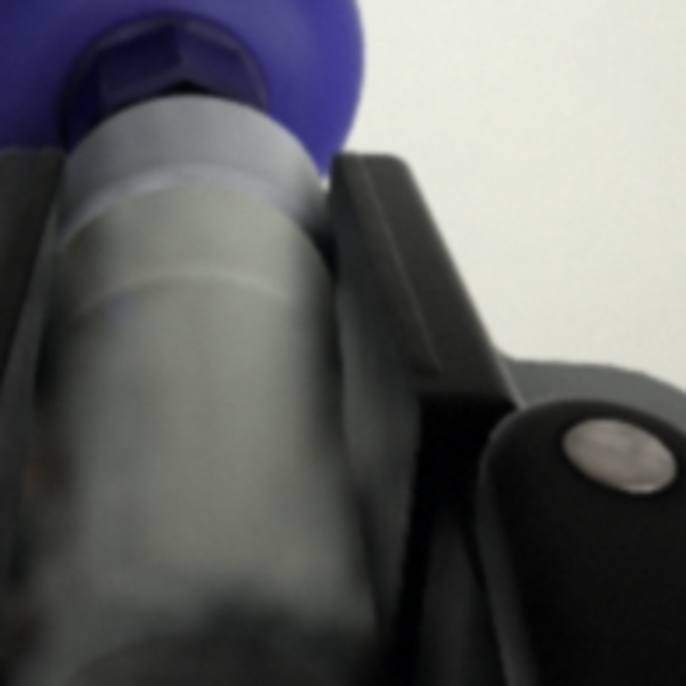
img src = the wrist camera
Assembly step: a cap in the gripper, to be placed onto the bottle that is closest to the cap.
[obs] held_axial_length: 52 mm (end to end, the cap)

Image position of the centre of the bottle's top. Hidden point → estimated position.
[178, 163]

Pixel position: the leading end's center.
[189, 222]

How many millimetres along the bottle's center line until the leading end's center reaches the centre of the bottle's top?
4.5 mm

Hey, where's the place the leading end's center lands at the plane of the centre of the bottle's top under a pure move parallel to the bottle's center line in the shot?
[183, 198]

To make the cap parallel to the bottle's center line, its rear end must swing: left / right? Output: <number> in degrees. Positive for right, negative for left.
7

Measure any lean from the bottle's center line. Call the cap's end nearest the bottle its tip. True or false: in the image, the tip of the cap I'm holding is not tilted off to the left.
True

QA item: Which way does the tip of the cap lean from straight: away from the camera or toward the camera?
The tip leans 3° away from the camera.

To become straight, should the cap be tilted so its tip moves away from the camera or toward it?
It should be tilted so its tip moves toward the camera.

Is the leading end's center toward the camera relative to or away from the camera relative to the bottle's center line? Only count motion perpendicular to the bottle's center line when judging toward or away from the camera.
away

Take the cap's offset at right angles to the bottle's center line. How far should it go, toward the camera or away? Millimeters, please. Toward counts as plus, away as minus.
+3.7 mm
